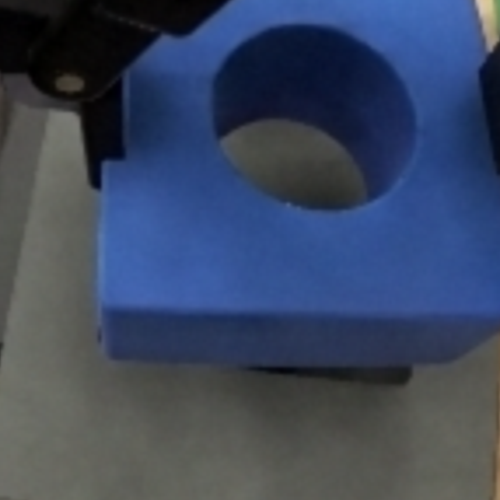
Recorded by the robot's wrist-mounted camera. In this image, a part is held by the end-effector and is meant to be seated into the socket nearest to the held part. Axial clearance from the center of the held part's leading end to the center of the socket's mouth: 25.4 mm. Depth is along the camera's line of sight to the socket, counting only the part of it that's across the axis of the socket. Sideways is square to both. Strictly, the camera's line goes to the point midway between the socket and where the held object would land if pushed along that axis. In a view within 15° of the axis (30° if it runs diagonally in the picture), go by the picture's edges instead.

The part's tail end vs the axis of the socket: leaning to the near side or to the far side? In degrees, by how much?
Far side, 2°

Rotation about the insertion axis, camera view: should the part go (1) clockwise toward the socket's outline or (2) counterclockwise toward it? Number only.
1

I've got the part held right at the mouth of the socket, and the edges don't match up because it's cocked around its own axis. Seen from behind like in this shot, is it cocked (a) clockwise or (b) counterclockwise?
b

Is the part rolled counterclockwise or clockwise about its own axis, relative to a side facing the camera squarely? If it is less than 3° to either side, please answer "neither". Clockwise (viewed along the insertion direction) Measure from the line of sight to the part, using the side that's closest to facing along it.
Counterclockwise

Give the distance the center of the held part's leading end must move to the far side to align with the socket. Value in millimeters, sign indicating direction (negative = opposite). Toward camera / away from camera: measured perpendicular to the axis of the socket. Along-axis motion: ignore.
5
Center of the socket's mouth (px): [271, 219]
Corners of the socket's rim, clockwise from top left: [140, 68], [418, 107], [411, 389], [94, 348]
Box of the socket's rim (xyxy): [94, 68, 418, 389]
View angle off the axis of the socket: 23°
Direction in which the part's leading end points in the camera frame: [0.03, 0.39, 0.92]
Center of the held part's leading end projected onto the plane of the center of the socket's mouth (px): [264, 236]
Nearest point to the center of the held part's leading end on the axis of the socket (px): [289, 179]
